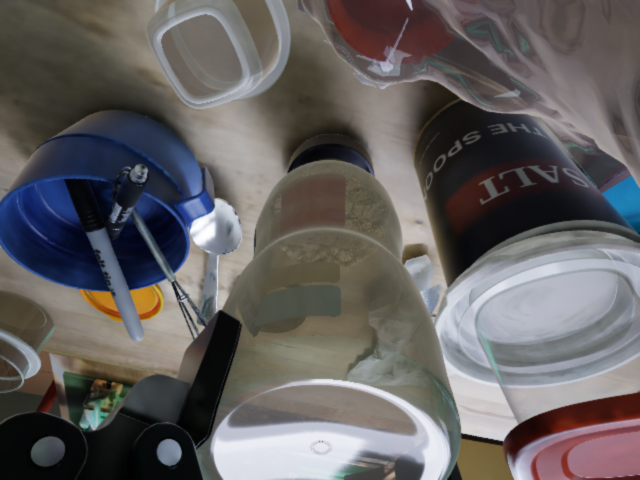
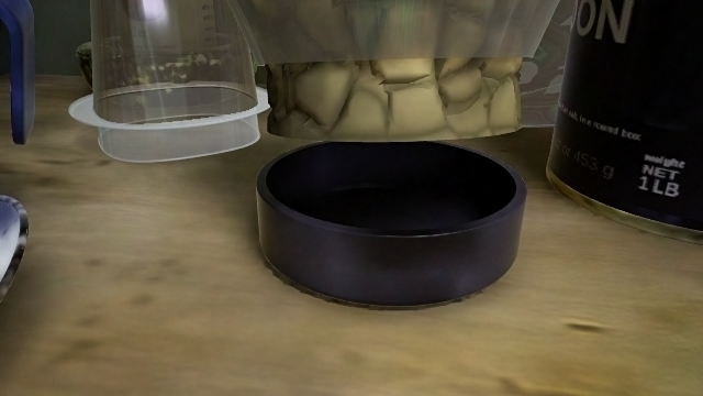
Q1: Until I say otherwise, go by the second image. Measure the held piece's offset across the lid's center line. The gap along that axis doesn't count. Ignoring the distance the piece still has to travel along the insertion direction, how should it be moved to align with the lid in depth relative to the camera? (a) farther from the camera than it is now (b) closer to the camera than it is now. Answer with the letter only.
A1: a

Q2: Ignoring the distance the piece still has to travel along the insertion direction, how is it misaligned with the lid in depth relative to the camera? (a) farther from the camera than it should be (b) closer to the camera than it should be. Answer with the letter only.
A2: b

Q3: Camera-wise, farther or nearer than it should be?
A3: Nearer

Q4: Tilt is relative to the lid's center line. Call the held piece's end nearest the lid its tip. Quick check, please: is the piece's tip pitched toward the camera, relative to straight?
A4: Yes

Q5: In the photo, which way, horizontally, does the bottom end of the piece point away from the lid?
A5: Right

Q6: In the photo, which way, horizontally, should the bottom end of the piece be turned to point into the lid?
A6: Left

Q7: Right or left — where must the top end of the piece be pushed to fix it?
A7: It must be pushed to the right.
